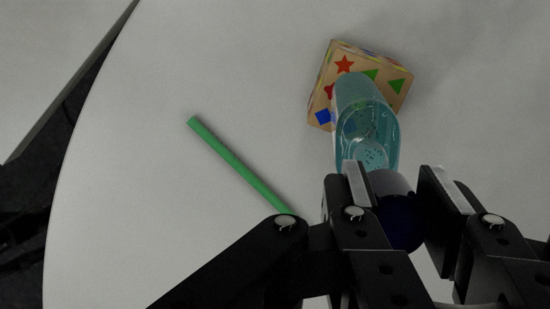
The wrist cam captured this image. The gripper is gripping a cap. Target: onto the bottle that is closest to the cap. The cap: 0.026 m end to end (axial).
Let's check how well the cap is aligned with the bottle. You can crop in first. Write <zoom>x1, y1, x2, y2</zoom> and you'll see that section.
<zoom>280, 70, 460, 250</zoom>
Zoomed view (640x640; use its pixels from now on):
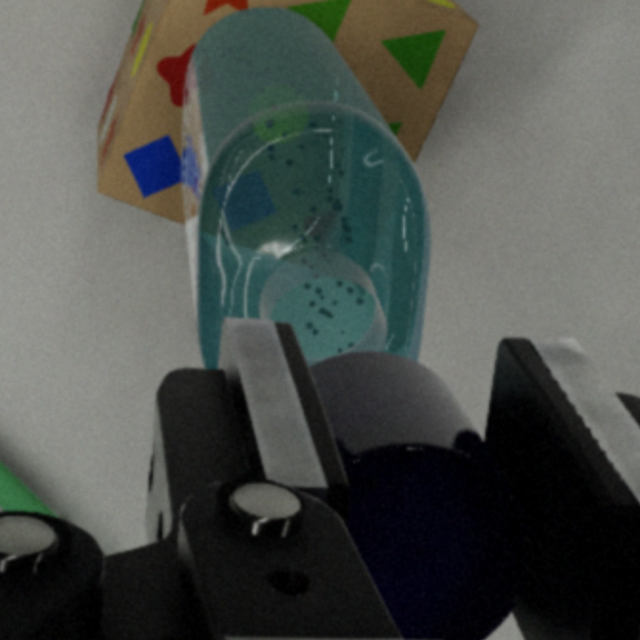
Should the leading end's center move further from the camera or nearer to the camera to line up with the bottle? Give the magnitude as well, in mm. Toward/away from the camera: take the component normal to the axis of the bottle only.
0.1 mm nearer
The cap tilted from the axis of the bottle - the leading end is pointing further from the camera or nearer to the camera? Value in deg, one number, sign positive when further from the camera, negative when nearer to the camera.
2
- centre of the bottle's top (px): (320, 306)
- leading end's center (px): (363, 448)
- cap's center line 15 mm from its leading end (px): (385, 508)
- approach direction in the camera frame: [0.09, -0.35, 0.93]
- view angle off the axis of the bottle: 21 degrees
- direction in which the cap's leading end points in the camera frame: [0.08, -0.31, 0.95]
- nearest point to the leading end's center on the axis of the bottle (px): (363, 446)
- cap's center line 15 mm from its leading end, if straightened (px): (382, 513)
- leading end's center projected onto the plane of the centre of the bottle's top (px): (320, 307)
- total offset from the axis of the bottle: 0.1 mm
